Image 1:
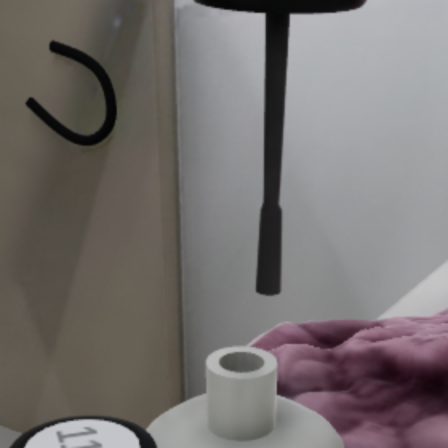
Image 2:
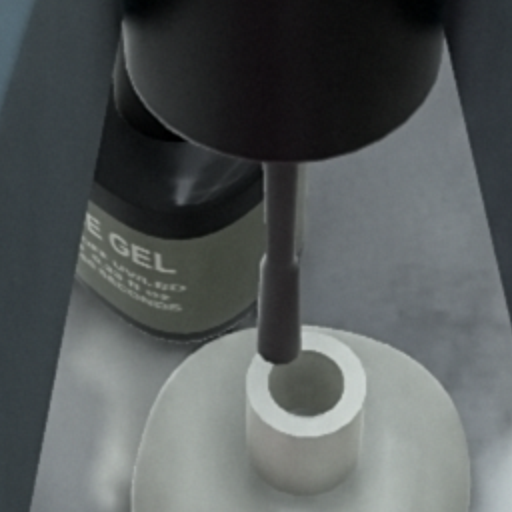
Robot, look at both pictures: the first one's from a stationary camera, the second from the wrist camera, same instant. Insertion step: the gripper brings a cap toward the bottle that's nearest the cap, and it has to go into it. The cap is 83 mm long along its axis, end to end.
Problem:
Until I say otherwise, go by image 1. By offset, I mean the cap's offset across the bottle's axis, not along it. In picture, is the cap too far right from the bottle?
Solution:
Yes
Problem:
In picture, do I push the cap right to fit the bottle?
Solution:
No
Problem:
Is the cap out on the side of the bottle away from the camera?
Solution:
Yes
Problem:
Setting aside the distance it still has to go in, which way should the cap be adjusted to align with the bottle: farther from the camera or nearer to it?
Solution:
Nearer
